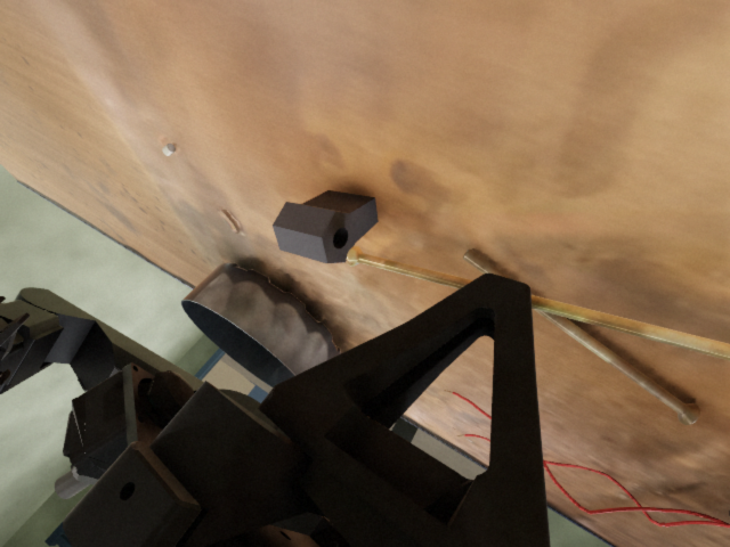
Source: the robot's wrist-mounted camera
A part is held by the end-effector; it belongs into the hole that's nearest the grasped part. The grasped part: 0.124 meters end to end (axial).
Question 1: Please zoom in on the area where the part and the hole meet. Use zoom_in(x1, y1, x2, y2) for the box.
zoom_in(270, 200, 410, 340)
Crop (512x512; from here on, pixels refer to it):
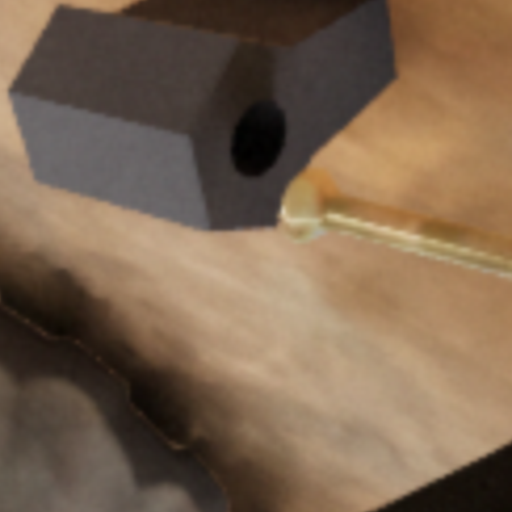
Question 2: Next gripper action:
Tilt the part's back end 3 degrees closer to the camera, pivoting on its leading end. Shift the part 6 mm up in the image and 2 mm farther from the camera. Then push it straight in.
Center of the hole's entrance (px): [259, 138]
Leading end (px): [300, 202]
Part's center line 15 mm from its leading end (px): [419, 233]
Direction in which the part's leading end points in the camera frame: [-0.84, -0.24, 0.49]
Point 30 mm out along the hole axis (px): [488, 194]
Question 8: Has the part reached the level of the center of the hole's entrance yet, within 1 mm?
No
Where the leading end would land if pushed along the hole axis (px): [234, 184]
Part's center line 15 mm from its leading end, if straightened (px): [416, 233]
